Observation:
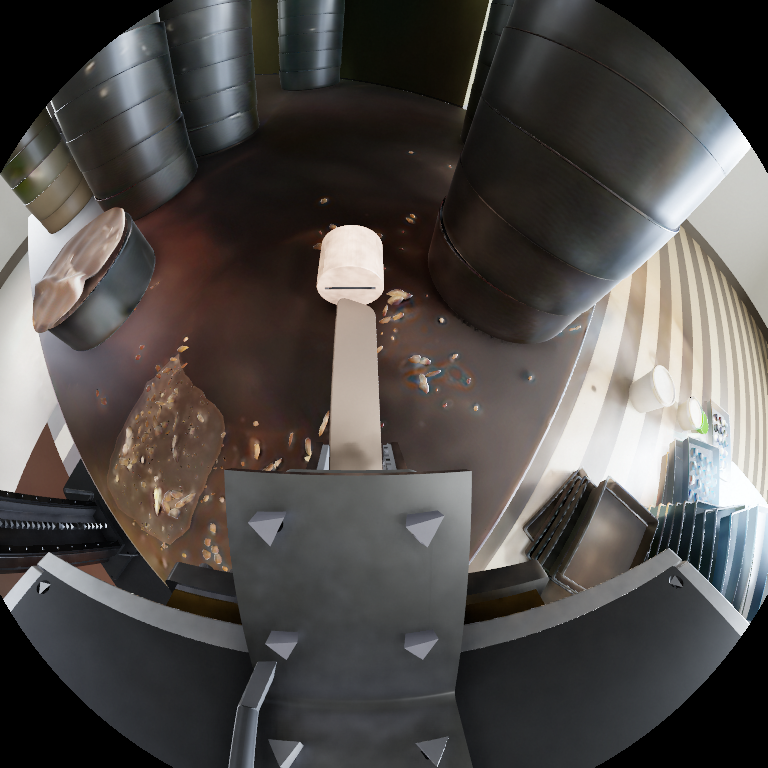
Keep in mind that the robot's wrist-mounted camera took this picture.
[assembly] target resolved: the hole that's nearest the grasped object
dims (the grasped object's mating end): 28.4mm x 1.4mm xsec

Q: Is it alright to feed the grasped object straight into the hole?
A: No. Tilt the grasped object's rear end 7° farther from the camera, pivoting on its leading end. Twist it 27° counterclockwise, as seen from its rear end. Shift the grasped object 4.8 mm left and 2.6 mm closer to the camera. Then push it straight in.

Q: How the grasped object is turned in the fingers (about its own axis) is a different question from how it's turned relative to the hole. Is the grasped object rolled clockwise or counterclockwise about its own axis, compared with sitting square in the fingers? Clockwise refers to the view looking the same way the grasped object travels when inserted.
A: clockwise
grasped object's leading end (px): [356, 302]
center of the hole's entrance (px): [350, 288]
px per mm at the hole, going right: 1.5
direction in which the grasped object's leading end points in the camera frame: [-0.04, -0.89, 0.45]
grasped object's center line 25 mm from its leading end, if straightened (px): [356, 334]
